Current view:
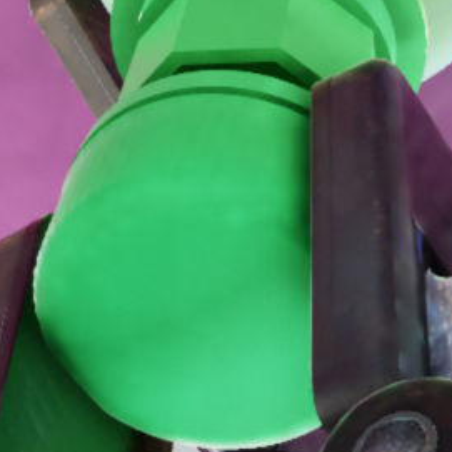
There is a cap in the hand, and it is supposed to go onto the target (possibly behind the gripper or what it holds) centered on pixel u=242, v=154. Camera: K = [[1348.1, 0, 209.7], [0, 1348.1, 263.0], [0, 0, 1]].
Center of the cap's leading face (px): (231, 213)
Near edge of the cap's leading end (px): (262, 73)
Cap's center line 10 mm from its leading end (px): (215, 282)
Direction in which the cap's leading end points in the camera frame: [0.15, -0.61, 0.78]
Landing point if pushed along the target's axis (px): (239, 177)

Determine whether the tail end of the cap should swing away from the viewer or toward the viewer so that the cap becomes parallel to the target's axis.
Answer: Away

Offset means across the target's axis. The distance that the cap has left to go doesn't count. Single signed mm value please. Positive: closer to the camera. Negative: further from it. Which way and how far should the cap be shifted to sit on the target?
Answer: 2.6

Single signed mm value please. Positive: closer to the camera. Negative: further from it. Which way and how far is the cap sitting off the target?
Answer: -2.6
